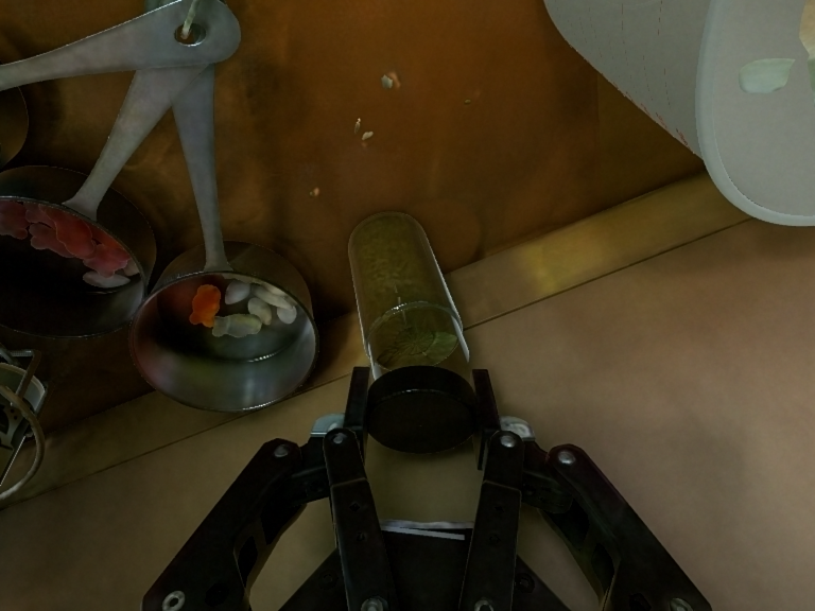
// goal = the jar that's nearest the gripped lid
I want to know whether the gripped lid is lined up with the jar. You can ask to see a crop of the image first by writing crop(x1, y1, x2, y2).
crop(330, 260, 520, 450)
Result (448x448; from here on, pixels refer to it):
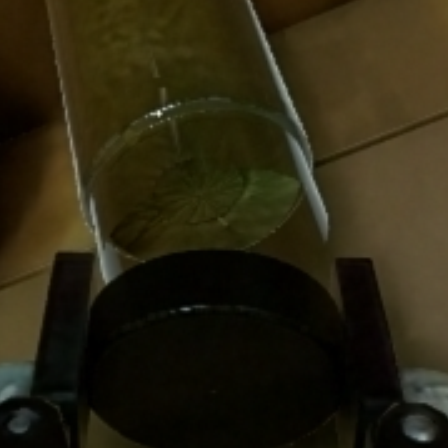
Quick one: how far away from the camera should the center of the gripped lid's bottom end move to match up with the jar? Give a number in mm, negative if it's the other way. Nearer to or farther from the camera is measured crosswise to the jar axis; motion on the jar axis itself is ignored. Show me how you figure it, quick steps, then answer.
Leading end at [213, 330], jar at [200, 196]
Gap along the axis ≈ 19.1 mm
Pushed straight on, it lands at [191, 248]
Its miss has a component of 47.4 px further from the camera
Scale that way ≈ 3.49 px/mm
Offset = 47.4 / 3.49 = 13.6 mm
Answer: -13.6
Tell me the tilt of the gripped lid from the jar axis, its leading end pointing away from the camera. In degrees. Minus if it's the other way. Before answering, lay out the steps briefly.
Leading end at [213, 330]
10 mm back along its center line: [214, 378]
If it were straight, that would be at [226, 378]
The difference has a component of 1.3 px nearer to the camera
At about 3.22 px/mm, that's 1.3 / 3.22 = 0.4 mm
Its rear end leans asin(0.4 / 10) = 2° that way, so its leading end points further from the camera
Answer: 2
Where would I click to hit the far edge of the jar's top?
[217, 259]
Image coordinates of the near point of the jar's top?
[182, 125]
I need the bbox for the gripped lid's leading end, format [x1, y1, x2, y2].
[86, 247, 340, 400]
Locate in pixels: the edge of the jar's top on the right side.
[300, 169]
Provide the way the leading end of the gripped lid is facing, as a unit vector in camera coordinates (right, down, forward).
[0.01, -0.67, 0.74]
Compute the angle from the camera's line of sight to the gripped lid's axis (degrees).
54
